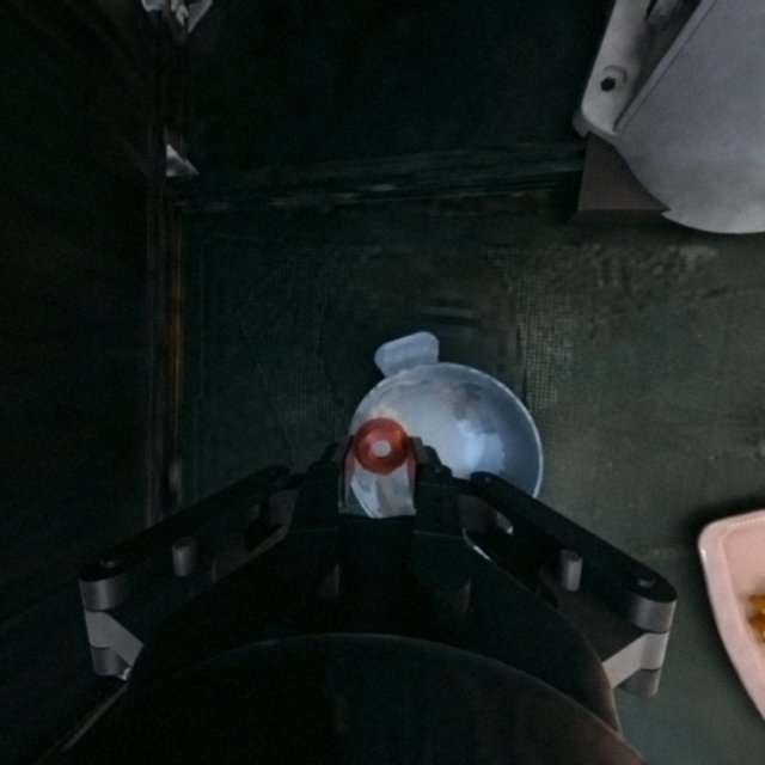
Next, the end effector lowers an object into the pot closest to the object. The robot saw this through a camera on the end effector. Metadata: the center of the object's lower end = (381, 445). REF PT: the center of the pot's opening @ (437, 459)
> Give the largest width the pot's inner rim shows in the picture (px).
193 px
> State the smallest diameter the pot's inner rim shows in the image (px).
181 px
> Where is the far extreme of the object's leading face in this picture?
(373, 472)
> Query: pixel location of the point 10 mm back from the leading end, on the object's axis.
(381, 450)
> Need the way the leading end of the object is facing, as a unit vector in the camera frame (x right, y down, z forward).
[0.01, -0.03, 1.00]
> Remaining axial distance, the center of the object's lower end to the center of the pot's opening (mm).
8.7 mm
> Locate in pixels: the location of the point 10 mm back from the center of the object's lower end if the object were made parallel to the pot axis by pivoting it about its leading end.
(377, 450)
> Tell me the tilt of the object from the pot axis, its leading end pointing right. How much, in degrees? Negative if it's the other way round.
-10
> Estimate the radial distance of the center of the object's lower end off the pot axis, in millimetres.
33.6 mm
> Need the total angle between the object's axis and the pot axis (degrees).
10 deg
